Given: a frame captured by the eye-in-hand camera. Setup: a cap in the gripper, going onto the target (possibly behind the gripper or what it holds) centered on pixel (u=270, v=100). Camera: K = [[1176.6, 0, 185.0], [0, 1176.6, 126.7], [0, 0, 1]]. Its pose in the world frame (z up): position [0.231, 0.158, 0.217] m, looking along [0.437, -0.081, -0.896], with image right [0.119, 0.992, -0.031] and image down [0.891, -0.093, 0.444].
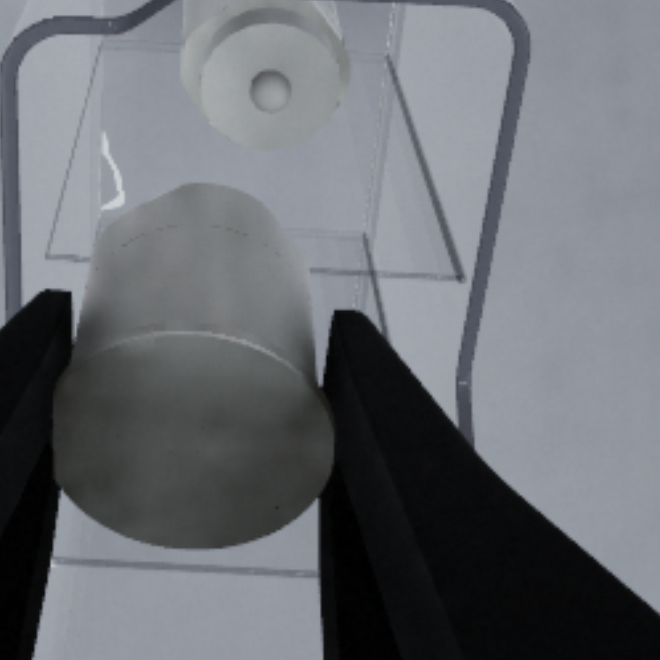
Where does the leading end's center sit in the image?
(199, 276)

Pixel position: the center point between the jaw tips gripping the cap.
(199, 347)

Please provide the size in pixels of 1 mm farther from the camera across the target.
6.8

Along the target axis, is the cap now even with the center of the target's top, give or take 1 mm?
No

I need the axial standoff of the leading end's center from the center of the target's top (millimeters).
34.2 mm

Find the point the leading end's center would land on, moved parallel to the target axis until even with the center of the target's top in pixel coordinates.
(204, 136)

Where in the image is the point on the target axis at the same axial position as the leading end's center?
(281, 234)

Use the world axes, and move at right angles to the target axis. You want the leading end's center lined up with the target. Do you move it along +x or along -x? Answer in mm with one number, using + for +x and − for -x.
-4.4

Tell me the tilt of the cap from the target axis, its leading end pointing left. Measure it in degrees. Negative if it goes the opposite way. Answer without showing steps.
-1

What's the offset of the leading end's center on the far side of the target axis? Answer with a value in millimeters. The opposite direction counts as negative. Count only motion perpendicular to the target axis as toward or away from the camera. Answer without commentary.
+5.2

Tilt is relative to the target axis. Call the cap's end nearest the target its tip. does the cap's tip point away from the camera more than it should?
no

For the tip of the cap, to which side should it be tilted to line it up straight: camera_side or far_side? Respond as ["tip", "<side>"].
["tip", "far_side"]

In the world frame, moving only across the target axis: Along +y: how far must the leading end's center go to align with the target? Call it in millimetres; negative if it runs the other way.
+9.4

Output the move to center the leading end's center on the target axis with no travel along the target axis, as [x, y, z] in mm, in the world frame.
[-4.4, 9.4, 0.0]

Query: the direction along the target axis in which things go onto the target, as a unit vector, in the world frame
[0.00, 0.00, -1.00]
